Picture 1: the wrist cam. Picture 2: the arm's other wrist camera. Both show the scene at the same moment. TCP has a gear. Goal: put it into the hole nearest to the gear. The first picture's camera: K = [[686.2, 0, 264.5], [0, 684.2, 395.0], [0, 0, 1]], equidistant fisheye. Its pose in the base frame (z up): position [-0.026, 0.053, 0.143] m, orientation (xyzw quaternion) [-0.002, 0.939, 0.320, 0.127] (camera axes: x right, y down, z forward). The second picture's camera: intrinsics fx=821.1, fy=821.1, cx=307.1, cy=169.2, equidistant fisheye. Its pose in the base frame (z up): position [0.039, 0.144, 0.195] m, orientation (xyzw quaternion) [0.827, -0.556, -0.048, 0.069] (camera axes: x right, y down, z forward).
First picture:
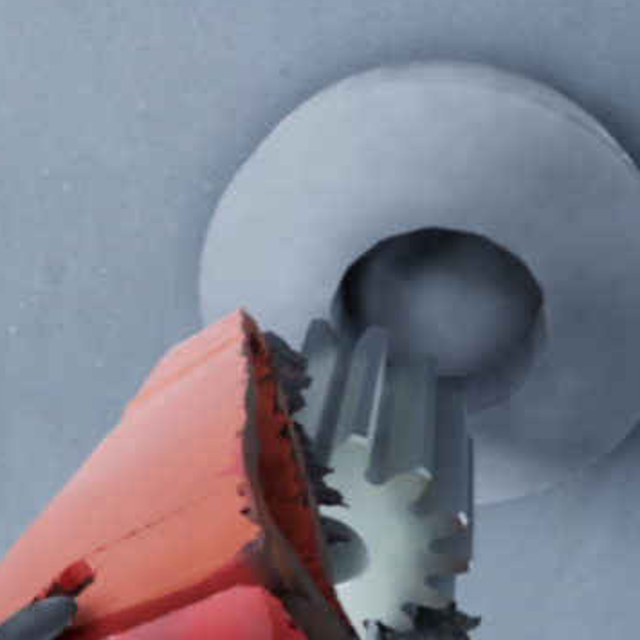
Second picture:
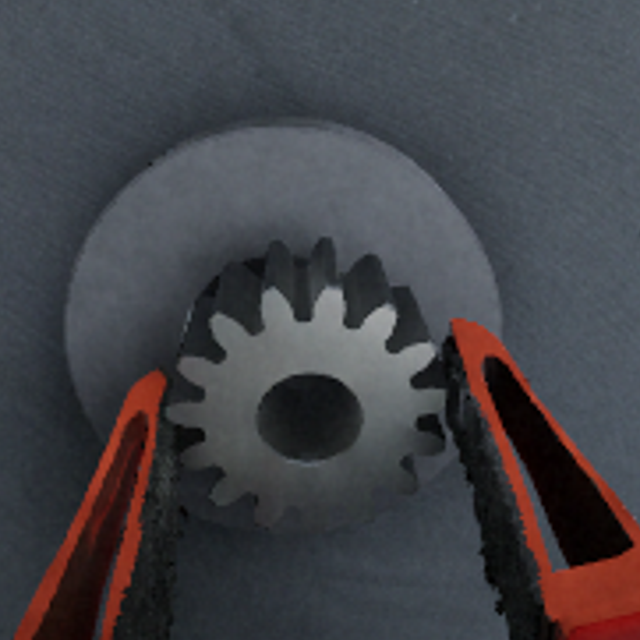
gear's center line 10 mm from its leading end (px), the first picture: (328, 476)
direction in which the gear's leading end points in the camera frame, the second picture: [-0.02, -0.19, 0.98]
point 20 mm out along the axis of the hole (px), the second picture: (278, 389)

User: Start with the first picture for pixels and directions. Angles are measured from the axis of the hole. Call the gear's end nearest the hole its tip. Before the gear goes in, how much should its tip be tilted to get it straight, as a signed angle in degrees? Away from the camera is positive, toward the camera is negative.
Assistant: -2°

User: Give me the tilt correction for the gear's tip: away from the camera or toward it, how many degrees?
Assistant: Toward the camera, 2°
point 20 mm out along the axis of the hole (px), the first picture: (435, 391)
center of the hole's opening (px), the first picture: (439, 330)
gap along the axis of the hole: 3.37 cm
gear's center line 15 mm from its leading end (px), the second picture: (308, 389)
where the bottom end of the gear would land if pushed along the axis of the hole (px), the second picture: (307, 292)

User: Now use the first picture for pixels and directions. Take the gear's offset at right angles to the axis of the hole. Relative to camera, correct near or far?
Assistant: Near
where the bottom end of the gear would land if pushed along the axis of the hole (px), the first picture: (365, 324)

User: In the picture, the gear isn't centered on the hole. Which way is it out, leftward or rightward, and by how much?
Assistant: Leftward, 14.7 mm

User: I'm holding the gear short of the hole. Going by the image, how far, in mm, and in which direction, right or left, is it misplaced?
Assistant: 14.7 mm, left
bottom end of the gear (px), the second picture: (307, 351)
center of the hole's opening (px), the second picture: (281, 350)
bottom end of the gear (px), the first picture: (338, 434)

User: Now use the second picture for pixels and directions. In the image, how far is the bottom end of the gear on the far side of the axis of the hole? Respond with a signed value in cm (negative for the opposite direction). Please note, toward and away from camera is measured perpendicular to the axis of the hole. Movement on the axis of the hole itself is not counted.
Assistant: -1.39

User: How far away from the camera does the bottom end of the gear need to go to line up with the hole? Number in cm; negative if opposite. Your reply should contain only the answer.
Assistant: 1.39

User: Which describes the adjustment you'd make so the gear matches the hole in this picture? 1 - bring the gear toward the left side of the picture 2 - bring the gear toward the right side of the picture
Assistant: 1

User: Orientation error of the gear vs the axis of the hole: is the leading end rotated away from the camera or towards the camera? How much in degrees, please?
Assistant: 1° towards

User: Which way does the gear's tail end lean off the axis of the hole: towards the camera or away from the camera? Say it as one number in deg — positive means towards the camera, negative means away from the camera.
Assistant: -1
